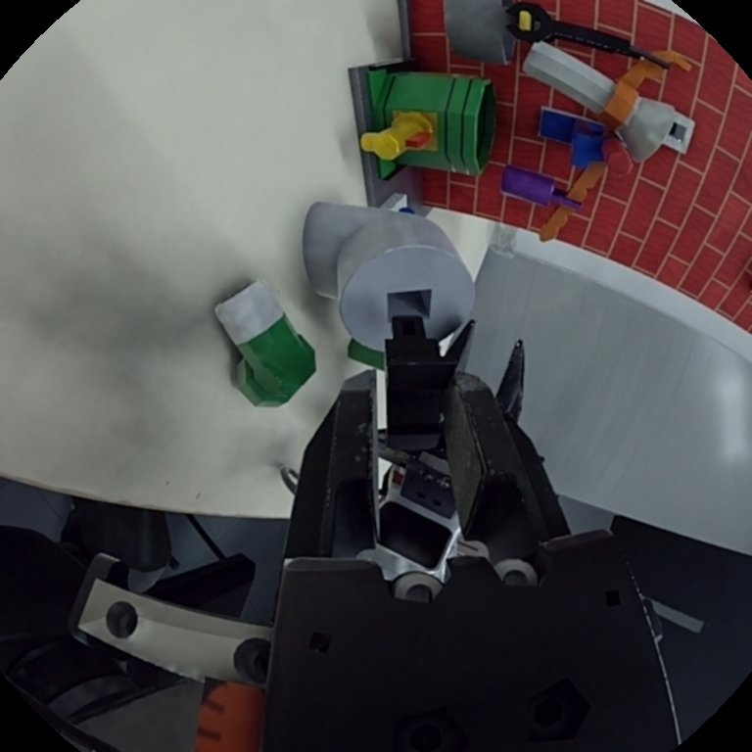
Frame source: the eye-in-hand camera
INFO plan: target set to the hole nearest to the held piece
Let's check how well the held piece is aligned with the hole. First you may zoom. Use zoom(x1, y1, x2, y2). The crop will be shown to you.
zoom(290, 220, 530, 460)
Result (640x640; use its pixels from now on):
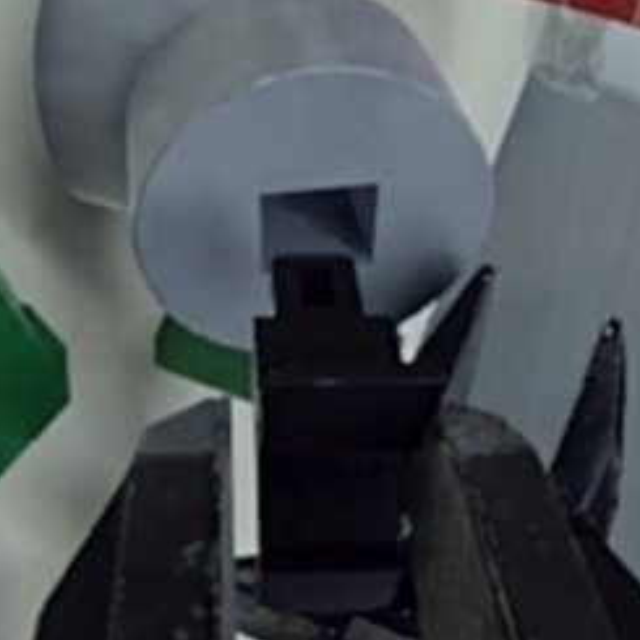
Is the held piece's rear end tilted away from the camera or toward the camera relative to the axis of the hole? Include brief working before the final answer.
If it were straight, the held piece would be seen about 43° from end-on
It's seen about 39° from end-on
Its rear end leans 43 - 39 = 4° toward the camera, so its leading end points away from the camera
So: Toward
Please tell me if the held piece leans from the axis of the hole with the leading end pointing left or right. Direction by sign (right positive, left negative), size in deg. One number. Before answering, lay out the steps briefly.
Leading end at [309, 273]
30 mm back along its center line: [328, 426]
If it were straight, that would be at [351, 434]
The difference has a component of 20.0 px left
At about 8.06 px/mm, that's 20.0 / 8.06 = 2.5 mm
Its rear end leans asin(2.5 / 30) = 5° that way, so its leading end points right
So: +5
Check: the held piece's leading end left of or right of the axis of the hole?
Left
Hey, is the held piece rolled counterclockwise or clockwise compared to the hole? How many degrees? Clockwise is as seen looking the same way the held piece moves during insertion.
Clockwise, 2°
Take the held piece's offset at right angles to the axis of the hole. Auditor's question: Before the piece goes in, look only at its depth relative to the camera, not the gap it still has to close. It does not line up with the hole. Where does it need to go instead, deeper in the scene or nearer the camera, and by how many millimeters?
Deeper in the scene, 5.3 mm
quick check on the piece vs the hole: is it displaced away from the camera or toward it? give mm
toward the camera, 5.3 mm
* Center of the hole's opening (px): [318, 230]
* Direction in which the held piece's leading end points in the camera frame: [-0.01, -0.74, 0.67]
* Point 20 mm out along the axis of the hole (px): [344, 315]
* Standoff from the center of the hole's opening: 15.0 mm
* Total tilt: 7°
